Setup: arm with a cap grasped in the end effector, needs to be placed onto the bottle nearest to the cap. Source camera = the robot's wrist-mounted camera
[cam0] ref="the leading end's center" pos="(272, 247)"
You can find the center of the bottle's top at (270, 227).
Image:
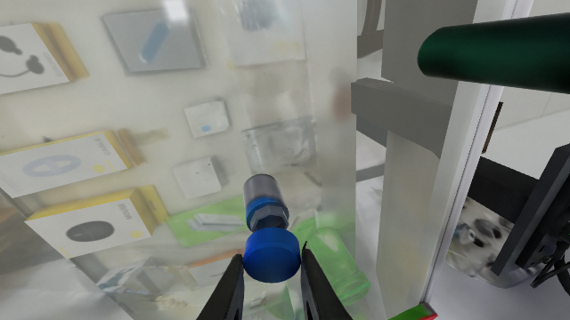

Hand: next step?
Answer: Tilt the cap's rear end 12° to the right and 2° away from the viewer, pivoting on its leading end. Move the cap 1 mm to the right and 2 mm away from the viewer. Then push it straight on.
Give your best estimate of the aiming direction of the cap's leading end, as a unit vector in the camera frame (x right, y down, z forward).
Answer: [-0.04, -0.45, 0.89]
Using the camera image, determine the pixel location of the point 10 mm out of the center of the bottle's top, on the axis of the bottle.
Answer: (274, 241)
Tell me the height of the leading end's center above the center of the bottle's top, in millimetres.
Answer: 15 mm
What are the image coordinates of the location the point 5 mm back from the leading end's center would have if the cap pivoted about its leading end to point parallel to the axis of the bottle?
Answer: (274, 256)
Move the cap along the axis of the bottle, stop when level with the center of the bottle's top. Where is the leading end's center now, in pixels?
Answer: (267, 225)
